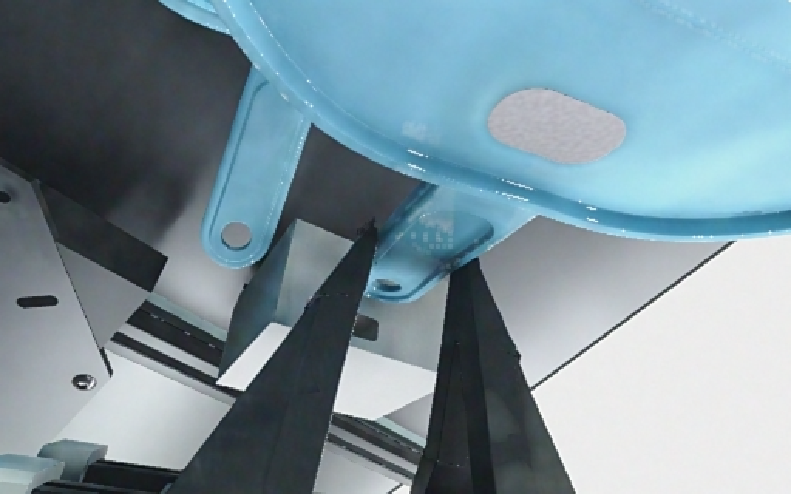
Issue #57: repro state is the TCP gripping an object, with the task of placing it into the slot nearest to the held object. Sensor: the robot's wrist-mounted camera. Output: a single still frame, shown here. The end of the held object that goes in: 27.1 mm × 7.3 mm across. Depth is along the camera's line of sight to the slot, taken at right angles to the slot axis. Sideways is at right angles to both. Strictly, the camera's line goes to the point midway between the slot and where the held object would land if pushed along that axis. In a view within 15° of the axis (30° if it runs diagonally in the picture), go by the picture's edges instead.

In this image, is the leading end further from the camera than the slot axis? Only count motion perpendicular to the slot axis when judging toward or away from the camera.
Yes
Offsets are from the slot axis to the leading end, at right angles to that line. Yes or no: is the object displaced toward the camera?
No
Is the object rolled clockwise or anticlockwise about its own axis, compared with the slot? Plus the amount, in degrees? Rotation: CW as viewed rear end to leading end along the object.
1° clockwise
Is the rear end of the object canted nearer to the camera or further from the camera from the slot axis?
Nearer
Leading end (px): (374, 292)
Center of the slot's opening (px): (342, 320)
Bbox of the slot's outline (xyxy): [302, 295, 378, 343]
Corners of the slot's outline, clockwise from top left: (307, 295), (378, 320), (377, 343), (302, 319)
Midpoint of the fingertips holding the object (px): (422, 239)
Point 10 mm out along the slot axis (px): (356, 308)
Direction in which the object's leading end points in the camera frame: [-0.35, 0.37, 0.86]
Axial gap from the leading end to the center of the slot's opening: 2.2 mm
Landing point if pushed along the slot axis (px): (371, 294)
